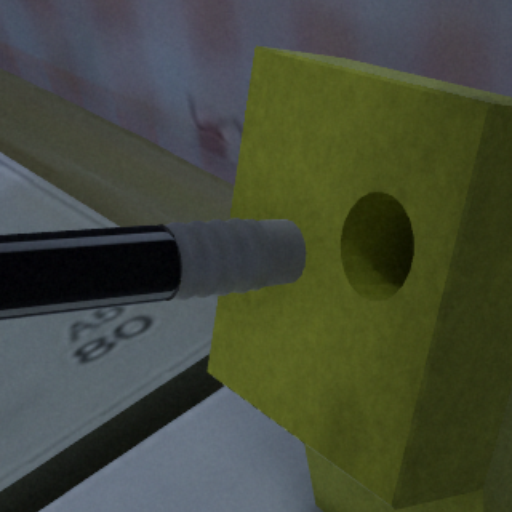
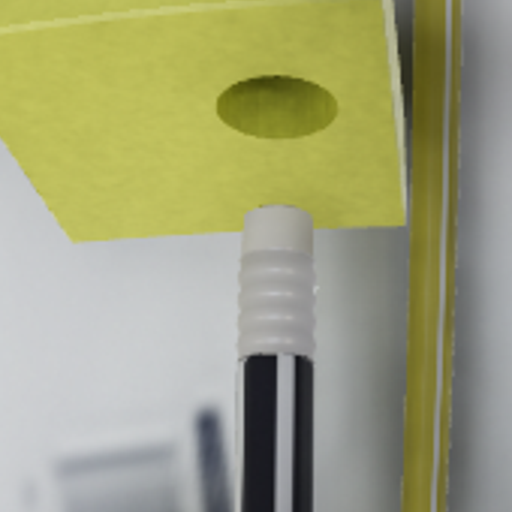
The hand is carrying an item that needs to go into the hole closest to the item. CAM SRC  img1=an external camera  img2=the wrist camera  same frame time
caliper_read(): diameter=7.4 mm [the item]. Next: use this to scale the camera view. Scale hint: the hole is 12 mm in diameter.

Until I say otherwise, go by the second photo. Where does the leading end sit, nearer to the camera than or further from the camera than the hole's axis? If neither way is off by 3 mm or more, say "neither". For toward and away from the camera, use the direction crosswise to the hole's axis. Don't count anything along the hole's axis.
neither
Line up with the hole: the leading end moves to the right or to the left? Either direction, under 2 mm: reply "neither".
neither
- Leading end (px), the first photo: (291,251)
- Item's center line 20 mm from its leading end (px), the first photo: (116,267)
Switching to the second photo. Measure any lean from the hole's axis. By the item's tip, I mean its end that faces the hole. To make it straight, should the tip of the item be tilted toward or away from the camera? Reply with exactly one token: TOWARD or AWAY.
AWAY
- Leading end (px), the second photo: (278,213)
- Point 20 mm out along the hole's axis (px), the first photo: (225,248)
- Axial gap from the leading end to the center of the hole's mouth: 11.9 mm
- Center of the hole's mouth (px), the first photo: (375,246)
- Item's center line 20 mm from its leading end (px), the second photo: (275,413)
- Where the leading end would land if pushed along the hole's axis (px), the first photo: (376,250)
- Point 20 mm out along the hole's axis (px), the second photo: (272,288)
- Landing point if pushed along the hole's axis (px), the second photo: (280,109)
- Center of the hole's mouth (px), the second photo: (277,108)
